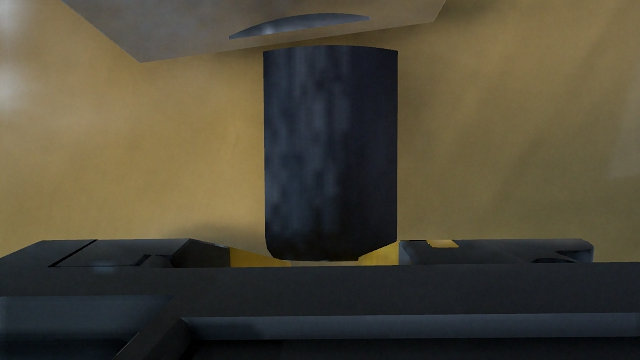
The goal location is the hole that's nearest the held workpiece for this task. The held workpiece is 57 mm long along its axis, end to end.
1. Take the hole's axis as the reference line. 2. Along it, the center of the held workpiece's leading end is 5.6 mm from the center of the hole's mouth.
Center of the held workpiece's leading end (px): x=330, y=48
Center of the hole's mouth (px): x=298, y=22
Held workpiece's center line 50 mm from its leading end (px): x=330, y=235
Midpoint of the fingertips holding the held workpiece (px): x=324, y=286
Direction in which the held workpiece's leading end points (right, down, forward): [0.00, -1.00, -0.05]
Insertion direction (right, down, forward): [-0.14, -0.99, 0.09]
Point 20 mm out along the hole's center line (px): x=309, y=99
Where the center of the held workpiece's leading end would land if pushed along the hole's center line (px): x=327, y=28
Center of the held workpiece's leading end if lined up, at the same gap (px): x=301, y=43

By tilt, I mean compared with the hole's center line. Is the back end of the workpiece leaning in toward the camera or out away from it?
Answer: away

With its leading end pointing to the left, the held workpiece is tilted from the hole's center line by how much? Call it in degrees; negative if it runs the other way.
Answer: -8

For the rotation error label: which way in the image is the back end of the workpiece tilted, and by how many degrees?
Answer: Left, 8°

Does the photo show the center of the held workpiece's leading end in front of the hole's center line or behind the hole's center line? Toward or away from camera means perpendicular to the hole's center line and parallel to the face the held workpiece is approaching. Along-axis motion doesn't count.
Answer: Behind

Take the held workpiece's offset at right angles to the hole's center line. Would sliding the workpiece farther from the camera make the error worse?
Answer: Yes
